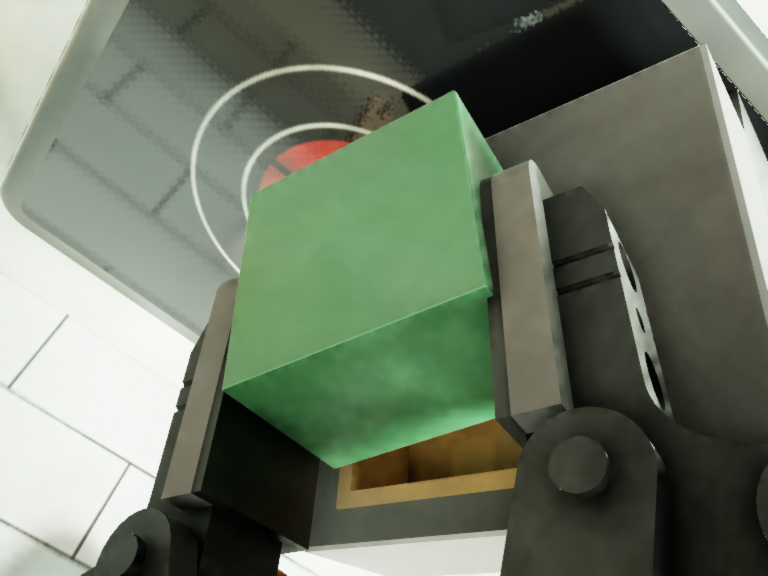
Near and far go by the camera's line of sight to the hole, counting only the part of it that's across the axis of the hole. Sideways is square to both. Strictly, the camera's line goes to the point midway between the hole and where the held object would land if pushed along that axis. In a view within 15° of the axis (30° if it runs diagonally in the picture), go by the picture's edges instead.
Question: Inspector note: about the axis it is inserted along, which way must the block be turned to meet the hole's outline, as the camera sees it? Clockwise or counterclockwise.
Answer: clockwise
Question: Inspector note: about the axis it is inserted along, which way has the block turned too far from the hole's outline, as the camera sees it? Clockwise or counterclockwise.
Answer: counterclockwise
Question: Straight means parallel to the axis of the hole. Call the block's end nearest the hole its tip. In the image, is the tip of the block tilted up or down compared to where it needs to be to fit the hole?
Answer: down
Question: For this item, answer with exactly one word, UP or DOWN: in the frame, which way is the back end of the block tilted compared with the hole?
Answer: UP
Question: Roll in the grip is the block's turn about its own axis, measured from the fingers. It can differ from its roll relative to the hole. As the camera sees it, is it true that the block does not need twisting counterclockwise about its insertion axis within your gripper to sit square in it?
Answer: Yes
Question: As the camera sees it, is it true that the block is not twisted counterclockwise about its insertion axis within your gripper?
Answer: No
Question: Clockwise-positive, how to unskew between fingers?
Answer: +5°
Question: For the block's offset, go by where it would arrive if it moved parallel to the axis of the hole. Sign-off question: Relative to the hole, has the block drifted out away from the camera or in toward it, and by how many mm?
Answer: Out away from the camera, 2.2 mm
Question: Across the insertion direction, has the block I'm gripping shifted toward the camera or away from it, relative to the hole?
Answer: It has shifted away from the camera.
